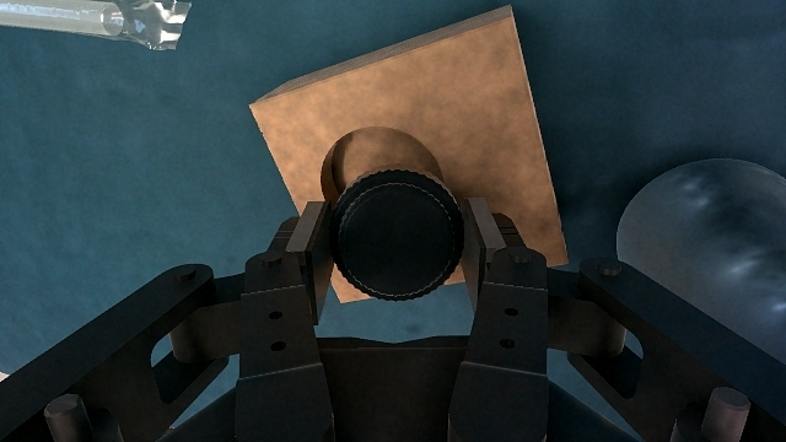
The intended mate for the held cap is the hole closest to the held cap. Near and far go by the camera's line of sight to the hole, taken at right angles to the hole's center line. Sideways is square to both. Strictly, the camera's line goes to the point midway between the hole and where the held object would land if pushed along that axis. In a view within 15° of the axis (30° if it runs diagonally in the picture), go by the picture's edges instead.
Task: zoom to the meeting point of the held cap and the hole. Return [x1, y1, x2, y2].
[240, 50, 530, 340]
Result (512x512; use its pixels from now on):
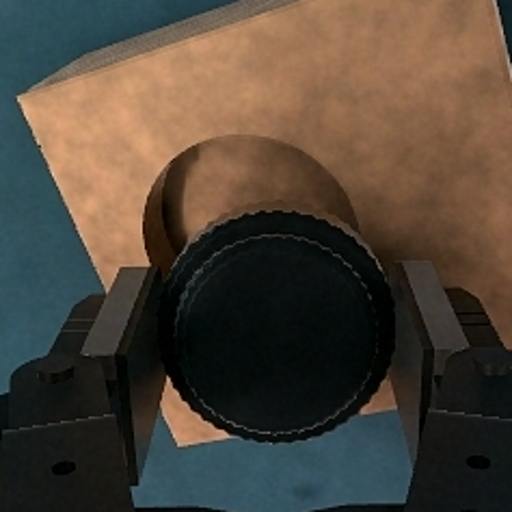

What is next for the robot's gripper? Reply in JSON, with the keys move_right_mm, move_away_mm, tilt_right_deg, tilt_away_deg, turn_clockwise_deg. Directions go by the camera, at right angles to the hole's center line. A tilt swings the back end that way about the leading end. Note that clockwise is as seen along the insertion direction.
{"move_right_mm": -10.0, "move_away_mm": -6.0, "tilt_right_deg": -4, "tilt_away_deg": 18, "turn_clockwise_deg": 0}

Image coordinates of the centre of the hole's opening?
(249, 242)

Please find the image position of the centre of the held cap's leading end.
(277, 310)

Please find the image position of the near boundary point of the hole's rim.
(291, 145)

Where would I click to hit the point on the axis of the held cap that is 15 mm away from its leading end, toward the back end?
(277, 332)

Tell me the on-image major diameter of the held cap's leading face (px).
223

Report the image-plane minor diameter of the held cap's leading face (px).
215

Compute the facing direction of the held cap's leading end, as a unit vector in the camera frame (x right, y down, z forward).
[0.01, -0.24, 0.97]

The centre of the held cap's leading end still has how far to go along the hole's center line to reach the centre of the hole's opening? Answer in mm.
9 mm

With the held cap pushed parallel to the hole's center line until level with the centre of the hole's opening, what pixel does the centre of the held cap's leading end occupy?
(285, 289)

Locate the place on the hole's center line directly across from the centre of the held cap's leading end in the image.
(239, 261)
